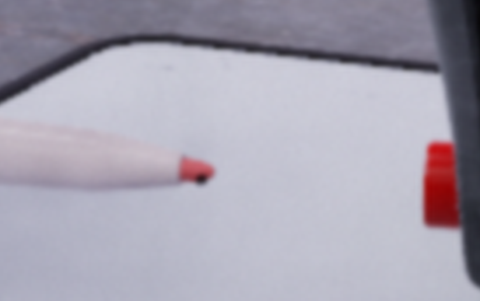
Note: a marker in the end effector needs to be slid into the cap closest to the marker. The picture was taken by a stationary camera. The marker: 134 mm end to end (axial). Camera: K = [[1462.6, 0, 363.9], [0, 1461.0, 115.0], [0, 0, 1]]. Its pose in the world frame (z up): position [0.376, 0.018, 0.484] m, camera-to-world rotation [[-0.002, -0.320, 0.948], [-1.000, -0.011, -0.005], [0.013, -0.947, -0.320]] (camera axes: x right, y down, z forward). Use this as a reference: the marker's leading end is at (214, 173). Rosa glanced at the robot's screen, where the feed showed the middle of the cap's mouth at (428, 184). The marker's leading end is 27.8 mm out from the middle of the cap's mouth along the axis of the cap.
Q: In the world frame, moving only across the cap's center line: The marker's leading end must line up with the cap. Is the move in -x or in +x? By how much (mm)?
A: -x, 4.6 mm
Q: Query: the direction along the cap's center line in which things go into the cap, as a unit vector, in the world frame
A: [-0.15, -0.99, 0.02]
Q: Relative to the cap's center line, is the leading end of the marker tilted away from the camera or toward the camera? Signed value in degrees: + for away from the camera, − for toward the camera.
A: +2
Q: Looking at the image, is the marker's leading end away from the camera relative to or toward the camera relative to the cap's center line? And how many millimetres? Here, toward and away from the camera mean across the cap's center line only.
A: Can't tell exactly from this view: somewhere between 1.0 mm toward and 18.0 mm away. A closer look or another angle would help.
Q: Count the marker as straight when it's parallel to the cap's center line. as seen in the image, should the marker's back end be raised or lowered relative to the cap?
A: it should be lowered.
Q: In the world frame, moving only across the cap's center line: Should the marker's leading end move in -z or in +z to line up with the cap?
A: +z
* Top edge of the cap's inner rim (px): (429, 148)
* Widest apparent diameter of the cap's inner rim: 72 px
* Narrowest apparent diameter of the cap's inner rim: 7 px
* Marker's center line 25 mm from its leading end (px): (25, 155)
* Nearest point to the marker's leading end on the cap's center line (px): (205, 173)
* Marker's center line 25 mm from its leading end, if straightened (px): (27, 164)
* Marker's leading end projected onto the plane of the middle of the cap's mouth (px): (431, 184)
